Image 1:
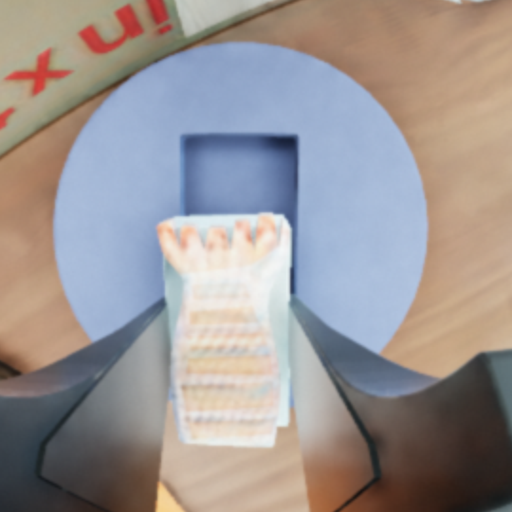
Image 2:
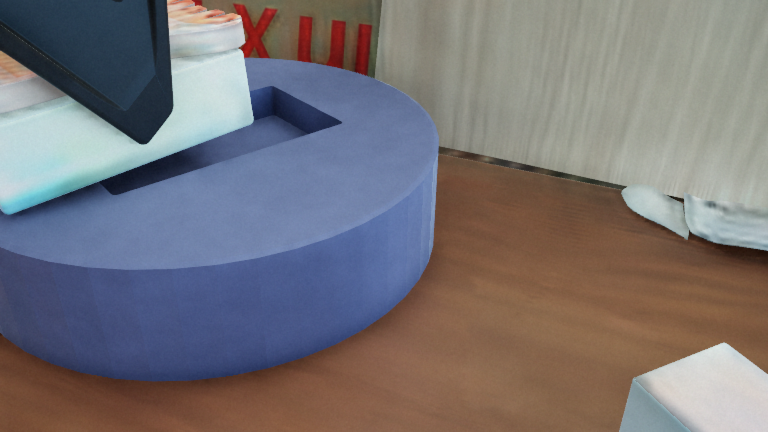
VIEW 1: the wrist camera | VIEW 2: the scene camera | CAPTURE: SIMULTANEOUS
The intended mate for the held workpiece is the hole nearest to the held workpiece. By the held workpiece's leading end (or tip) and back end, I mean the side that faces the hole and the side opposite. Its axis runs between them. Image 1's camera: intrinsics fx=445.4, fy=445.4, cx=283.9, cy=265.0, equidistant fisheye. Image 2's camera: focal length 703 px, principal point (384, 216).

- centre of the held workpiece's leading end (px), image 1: (231, 311)
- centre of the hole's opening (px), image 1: (238, 237)
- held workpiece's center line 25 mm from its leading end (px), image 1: (228, 341)
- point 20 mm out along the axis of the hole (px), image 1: (237, 245)
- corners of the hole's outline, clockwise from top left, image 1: (180, 134), (298, 133), (295, 335), (184, 336)
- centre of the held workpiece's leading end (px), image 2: (114, 142)
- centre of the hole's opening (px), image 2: (205, 131)
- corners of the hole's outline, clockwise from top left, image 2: (57, 141), (272, 85), (344, 122), (113, 196)
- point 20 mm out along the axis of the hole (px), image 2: (196, 65)
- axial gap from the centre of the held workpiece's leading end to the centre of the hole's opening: 3 mm
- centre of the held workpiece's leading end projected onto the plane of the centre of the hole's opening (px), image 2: (116, 152)
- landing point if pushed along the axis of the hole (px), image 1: (231, 309)
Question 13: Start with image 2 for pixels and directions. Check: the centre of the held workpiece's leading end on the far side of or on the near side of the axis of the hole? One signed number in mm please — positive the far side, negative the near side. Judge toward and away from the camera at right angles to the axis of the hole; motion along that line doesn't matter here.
-6
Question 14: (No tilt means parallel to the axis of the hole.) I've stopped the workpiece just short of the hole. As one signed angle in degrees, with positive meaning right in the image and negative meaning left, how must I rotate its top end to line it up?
4°
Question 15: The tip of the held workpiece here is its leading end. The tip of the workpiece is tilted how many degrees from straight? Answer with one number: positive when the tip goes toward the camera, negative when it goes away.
-2°
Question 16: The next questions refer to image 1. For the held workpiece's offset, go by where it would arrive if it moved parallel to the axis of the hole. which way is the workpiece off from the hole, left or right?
left
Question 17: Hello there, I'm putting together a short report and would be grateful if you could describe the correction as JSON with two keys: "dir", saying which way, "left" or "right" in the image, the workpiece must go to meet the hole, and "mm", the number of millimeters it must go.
{"dir": "right", "mm": 3}
